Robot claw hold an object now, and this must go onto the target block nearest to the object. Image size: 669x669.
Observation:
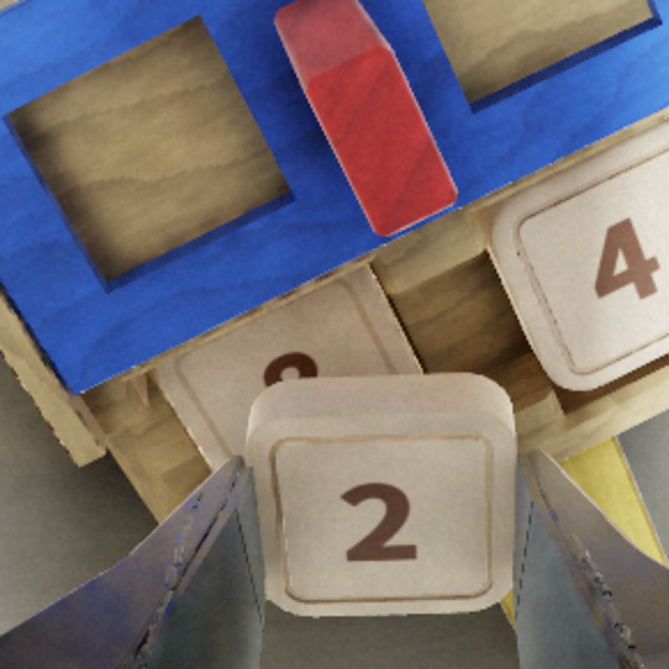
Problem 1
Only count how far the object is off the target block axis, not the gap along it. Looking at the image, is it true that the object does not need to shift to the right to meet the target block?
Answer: Yes

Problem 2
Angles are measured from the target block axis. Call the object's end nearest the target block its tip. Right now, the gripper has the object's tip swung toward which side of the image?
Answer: Right

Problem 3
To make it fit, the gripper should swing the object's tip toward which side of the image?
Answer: Left

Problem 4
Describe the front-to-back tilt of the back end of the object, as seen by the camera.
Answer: Leaning away from the camera

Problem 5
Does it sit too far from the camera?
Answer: Yes.

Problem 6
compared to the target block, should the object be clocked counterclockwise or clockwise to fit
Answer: counterclockwise

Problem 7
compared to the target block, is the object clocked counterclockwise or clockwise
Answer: clockwise

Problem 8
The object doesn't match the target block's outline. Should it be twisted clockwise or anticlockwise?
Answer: anticlockwise
